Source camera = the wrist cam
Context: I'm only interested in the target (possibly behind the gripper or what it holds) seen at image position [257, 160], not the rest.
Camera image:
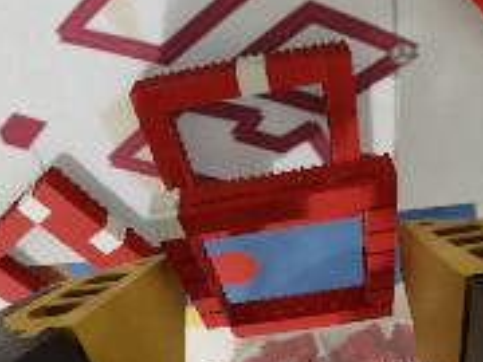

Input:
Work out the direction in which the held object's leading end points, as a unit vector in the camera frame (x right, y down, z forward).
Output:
[-0.05, -0.71, 0.71]
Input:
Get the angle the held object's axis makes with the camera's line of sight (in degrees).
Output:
51 degrees
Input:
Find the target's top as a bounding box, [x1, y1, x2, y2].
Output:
[125, 51, 366, 243]
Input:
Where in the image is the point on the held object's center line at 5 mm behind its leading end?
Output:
[287, 267]
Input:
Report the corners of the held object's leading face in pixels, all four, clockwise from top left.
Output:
[147, 188], [392, 151], [389, 298], [213, 320]
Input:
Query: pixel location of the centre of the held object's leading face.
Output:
[286, 252]
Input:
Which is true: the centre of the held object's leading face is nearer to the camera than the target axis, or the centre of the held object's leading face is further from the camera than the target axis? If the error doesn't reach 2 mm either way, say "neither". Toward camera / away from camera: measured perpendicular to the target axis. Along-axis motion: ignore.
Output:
Further
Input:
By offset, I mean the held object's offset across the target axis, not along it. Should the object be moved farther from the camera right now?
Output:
No
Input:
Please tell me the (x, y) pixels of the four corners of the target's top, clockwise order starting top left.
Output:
[125, 95], [351, 51], [366, 215], [188, 243]
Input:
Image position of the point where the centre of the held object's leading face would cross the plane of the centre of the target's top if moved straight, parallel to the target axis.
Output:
[283, 207]
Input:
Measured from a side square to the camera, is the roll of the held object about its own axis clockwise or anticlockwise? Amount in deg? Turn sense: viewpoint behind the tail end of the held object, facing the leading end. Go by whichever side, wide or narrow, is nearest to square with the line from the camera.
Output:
Anticlockwise, 6 degrees
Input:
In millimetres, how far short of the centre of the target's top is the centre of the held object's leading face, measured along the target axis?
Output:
18 mm
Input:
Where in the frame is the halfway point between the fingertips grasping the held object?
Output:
[288, 263]
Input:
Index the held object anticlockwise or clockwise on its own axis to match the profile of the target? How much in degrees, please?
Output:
Anticlockwise, 1 degree
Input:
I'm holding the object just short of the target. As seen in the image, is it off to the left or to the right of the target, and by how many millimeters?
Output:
To the right, 7 mm
